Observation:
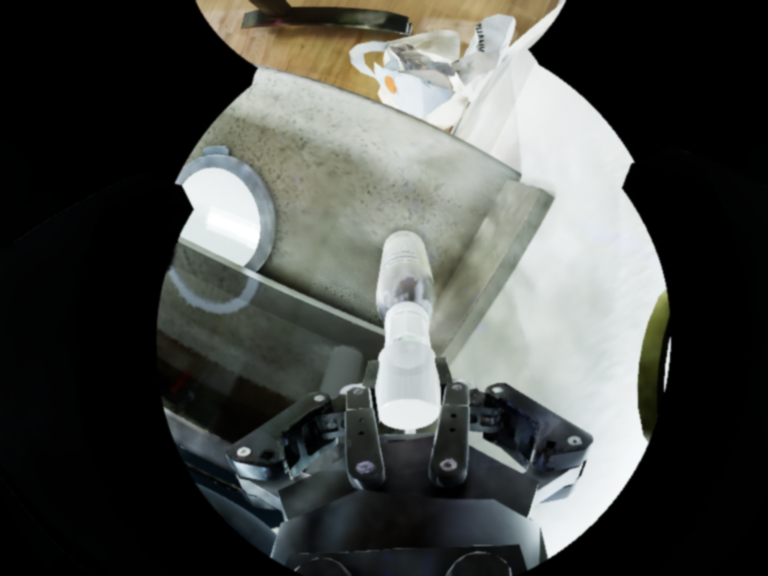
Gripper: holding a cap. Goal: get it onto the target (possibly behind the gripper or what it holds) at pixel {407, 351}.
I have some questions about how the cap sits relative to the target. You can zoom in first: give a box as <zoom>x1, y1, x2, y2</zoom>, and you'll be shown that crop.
<zoom>350, 310, 480, 440</zoom>
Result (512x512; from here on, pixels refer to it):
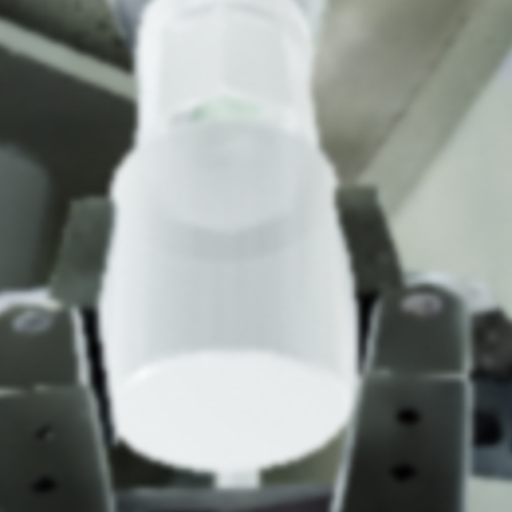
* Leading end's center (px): (224,197)
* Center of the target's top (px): (226,164)
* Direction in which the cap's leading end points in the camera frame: [0.03, -0.57, 0.82]
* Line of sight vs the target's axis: 37.2°
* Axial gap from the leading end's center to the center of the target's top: 7 mm
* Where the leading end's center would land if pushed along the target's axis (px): (223,172)
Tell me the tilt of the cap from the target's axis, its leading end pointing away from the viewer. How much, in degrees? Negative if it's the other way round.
-9.8
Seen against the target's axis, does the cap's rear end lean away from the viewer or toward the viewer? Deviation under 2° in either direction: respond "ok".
Away
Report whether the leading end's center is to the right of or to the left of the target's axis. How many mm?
0 mm
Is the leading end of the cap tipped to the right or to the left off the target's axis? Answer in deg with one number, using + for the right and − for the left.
-0.3
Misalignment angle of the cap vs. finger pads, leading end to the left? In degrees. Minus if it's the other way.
0.1
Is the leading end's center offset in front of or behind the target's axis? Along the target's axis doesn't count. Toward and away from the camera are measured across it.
Behind
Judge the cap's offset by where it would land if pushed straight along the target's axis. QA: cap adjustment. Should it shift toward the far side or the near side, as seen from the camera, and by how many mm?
Near side, 2 mm
